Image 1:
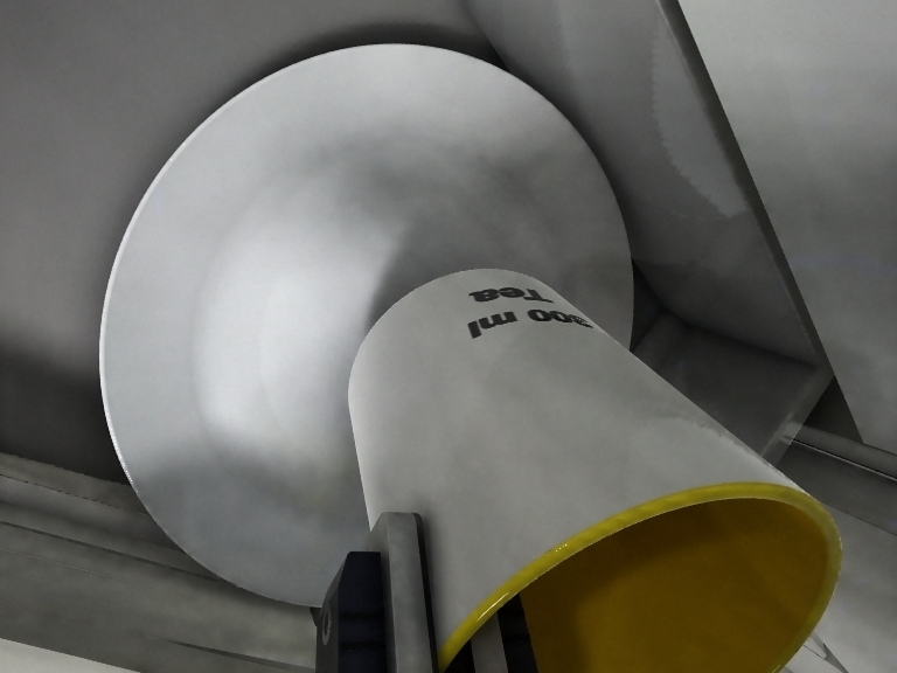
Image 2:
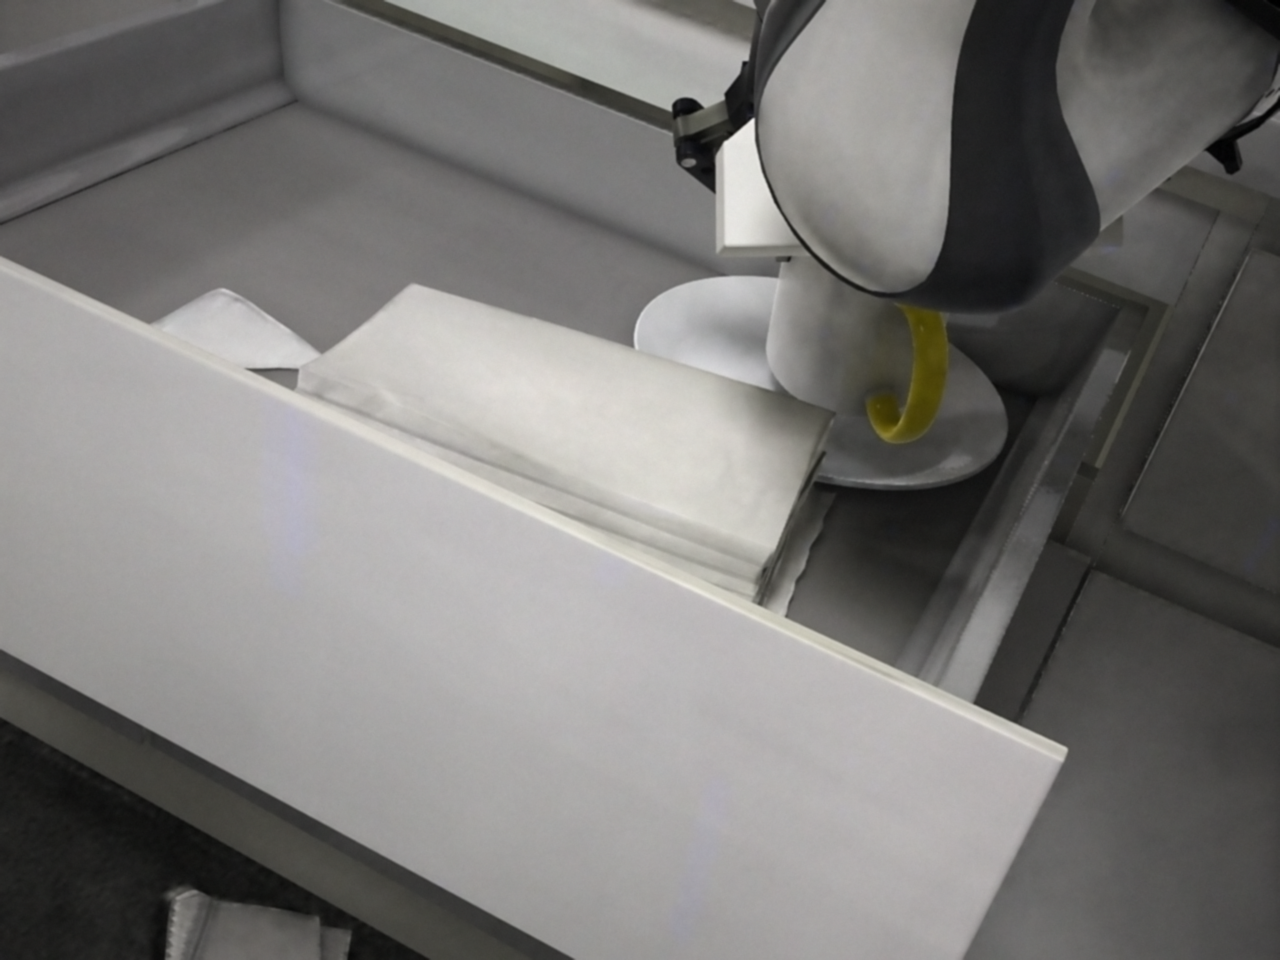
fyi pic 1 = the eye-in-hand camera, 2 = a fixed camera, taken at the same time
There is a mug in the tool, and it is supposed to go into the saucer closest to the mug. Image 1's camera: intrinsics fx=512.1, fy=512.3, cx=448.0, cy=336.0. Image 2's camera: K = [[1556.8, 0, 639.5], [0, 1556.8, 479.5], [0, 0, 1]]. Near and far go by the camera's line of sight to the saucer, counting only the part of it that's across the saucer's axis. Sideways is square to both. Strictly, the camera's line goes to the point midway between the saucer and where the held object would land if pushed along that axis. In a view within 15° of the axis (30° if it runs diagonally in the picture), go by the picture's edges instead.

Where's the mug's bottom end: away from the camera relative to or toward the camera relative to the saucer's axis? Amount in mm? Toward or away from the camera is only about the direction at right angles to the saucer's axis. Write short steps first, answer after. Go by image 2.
Image 2: leading end at (847, 358), saucer at (822, 371)
Image 1: leading end at (470, 381), saucer at (436, 354)
Let g be the gap along the axis, d the offset away from image 2's camera, and s the offset to the right in image 2
s ≈ 9.3 mm
In image 2 it looks 9.6 mm out along the axis: 0.88 g + 0.48 d = 9.6
In image 1 it looks 2.2 mm across the axis (down is positive): -1.0 d + 0.01 s = 2.2
Solving: g = 12.1 mm, d = -2.1 mm
=> toward, 2.1 mm
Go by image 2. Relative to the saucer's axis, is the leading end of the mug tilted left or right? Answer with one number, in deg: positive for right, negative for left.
3
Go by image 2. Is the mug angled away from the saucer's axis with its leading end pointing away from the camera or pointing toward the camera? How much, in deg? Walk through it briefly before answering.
If it were straight, the mug would be seen about 62° from end-on
It's seen about 45° from end-on
Its tail end leans 62 - 45 = 17° toward the camera, so its leading end points away from the camera
=> away, 17°
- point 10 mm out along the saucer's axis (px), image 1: (450, 362)
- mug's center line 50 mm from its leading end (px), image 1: (532, 487)
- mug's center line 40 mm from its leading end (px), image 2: (862, 299)
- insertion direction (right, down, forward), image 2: [-0.21, 0.80, 0.56]
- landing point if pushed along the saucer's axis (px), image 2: (840, 379)
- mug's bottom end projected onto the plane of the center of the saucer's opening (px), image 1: (452, 371)
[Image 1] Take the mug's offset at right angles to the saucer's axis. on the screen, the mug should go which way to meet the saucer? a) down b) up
b
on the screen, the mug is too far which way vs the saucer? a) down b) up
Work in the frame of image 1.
a
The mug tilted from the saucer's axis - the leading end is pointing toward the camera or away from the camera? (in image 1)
away
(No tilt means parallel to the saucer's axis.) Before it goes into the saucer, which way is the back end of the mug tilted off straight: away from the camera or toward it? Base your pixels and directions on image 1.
The back end is tilted 3° toward the camera.
